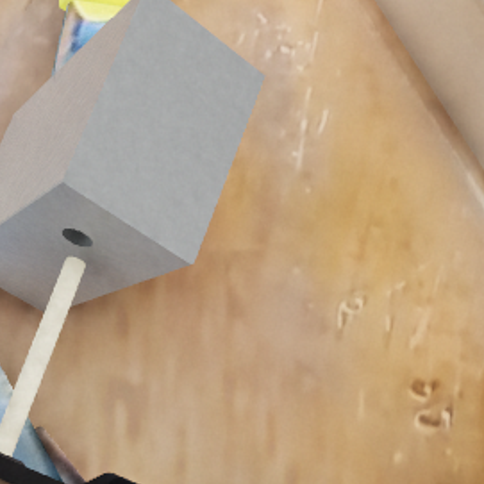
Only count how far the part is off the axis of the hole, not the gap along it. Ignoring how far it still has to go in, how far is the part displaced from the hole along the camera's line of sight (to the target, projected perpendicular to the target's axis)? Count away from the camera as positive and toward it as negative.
+7.0 mm
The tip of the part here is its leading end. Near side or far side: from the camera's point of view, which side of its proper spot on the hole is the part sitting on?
Far side
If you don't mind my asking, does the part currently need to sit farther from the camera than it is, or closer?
closer
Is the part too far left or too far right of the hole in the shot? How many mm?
Right, 1.8 mm
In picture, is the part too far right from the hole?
Yes
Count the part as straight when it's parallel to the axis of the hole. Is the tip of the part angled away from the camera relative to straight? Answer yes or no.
yes
